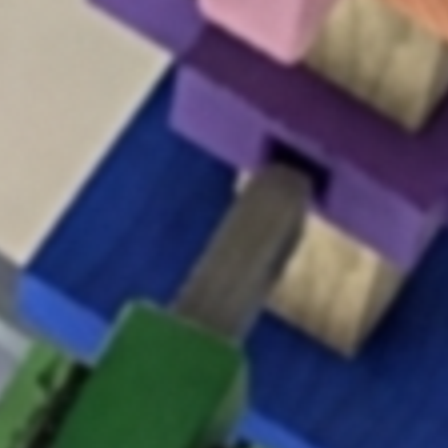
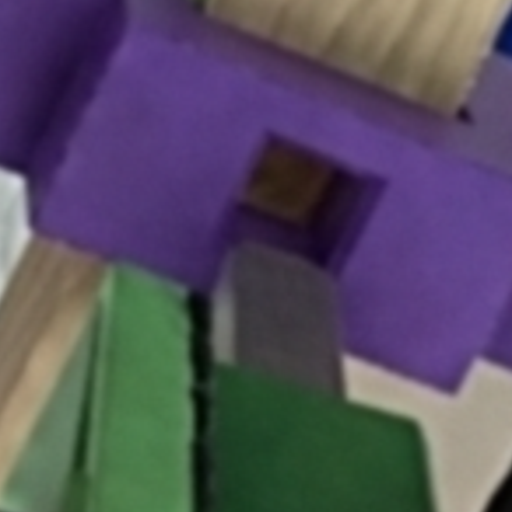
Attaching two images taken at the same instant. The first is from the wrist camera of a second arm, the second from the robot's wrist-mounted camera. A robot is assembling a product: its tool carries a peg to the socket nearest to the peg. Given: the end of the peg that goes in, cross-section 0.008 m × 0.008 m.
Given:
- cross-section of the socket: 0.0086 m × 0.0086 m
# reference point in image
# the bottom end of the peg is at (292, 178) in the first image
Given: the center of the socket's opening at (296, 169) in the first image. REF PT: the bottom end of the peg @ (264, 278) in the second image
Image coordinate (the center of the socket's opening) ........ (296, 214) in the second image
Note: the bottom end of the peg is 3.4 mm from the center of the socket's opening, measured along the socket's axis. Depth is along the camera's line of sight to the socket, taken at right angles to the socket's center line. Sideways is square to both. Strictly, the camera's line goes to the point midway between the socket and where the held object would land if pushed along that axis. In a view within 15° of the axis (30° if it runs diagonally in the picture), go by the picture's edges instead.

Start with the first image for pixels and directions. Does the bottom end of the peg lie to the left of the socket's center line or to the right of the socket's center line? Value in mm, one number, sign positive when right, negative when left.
0.3

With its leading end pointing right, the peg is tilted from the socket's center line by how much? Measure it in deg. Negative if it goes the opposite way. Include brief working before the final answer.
Leading end at (292, 178)
30 mm back along its center line: (185, 361)
If it were straight, that would be at (169, 358)
The difference has a component of 15.8 px right
At about 8.35 px/mm, that's 15.8 / 8.35 = 1.9 mm
Its tail end leans asin(1.9 / 30) = 4° that way, so its leading end points left
Final answer: -4

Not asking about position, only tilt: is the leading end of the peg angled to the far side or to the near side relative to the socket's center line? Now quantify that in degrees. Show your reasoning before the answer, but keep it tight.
If it were straight, the peg would be seen about 65° from end-on
It's seen about 61° from end-on
Its tail end leans 65 - 61 = 4° to the near side, so its leading end points to the far side
Final answer: far side, 4°

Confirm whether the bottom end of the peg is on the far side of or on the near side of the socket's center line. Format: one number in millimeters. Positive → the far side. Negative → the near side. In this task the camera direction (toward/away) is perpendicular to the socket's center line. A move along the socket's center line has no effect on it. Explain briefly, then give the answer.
The first image: leading end at (292, 178), socket at (296, 169)
The second image: leading end at (264, 278), socket at (296, 214)
Let g be the gap along the axis, d the offset away from the first image's camera, and s the offset to the right in the first image
s ≈ 0.3 mm
In the first image it looks 1.2 mm out along the axis: 0.9 g + 0.43 d = 1.2
In the second image it looks 3.8 mm out along the axis: 0.44 g - 0.58 d - 0.69 s = 3.8
Solving: g = 3.4 mm, d = -4.3 mm
Final answer: -4.3

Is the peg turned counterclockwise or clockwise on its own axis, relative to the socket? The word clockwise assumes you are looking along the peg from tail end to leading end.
counterclockwise

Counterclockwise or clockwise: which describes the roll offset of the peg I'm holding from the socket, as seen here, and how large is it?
Counterclockwise, 7°.
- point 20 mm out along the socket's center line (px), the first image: (215, 287)
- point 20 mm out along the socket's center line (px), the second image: (332, 342)
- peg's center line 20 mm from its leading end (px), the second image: (271, 420)
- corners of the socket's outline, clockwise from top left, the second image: (267, 138), (379, 183), (324, 289), (212, 245)
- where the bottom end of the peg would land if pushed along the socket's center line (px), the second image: (259, 258)
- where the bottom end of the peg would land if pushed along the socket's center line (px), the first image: (306, 159)

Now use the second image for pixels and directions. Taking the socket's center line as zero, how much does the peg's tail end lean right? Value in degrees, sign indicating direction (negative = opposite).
-5

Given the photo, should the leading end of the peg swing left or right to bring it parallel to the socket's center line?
left
